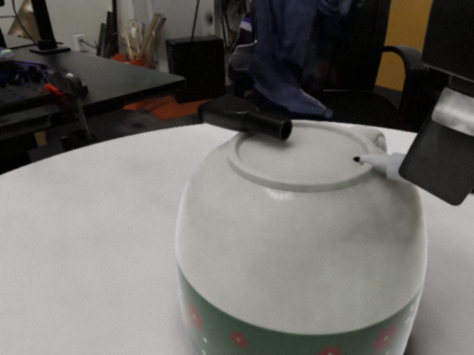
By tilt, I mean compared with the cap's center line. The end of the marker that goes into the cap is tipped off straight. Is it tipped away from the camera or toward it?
away
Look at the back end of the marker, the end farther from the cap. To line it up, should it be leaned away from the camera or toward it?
Away
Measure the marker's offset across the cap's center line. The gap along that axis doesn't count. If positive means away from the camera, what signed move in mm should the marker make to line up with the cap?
-8.0 mm
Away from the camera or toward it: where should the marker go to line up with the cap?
Toward it
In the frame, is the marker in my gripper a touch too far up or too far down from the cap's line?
down
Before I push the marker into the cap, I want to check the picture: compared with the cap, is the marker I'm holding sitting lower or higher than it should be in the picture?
lower
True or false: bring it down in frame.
False
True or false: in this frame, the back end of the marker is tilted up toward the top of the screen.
True
